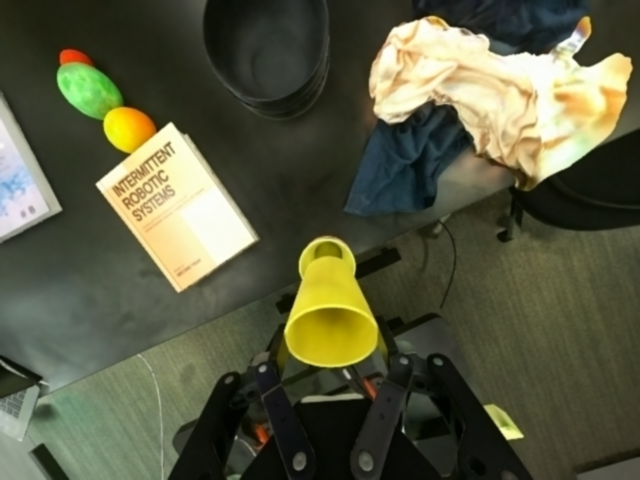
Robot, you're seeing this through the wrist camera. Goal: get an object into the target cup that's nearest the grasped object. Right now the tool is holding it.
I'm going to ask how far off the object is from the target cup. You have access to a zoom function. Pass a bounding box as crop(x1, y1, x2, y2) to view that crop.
crop(260, 220, 400, 360)
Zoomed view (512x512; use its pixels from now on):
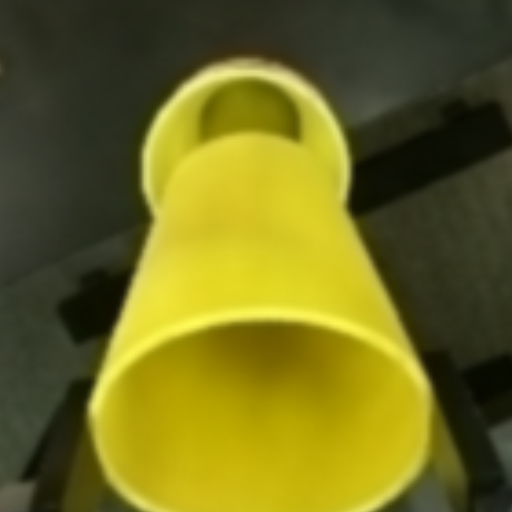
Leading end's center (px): [249, 201]
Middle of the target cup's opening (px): [244, 172]
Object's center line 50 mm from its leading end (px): [256, 320]
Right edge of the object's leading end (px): [334, 205]
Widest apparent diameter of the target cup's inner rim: 196 px
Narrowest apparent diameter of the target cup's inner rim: 187 px
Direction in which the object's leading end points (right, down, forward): [0.00, -0.47, 0.88]
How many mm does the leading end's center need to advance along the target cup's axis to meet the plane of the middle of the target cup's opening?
Can't tell exactly at this size: about 16 to 44 mm. A closer look would help.
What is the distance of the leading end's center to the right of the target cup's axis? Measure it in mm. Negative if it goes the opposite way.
2.5
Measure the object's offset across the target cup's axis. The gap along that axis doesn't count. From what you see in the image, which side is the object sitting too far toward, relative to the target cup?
The right
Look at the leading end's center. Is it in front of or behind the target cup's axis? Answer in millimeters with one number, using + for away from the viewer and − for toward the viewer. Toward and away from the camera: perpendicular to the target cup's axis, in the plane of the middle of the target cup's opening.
-0.6
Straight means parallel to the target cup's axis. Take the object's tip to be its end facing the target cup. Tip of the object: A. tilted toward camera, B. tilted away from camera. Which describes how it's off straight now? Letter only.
A
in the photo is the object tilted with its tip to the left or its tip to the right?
left
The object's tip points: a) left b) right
a
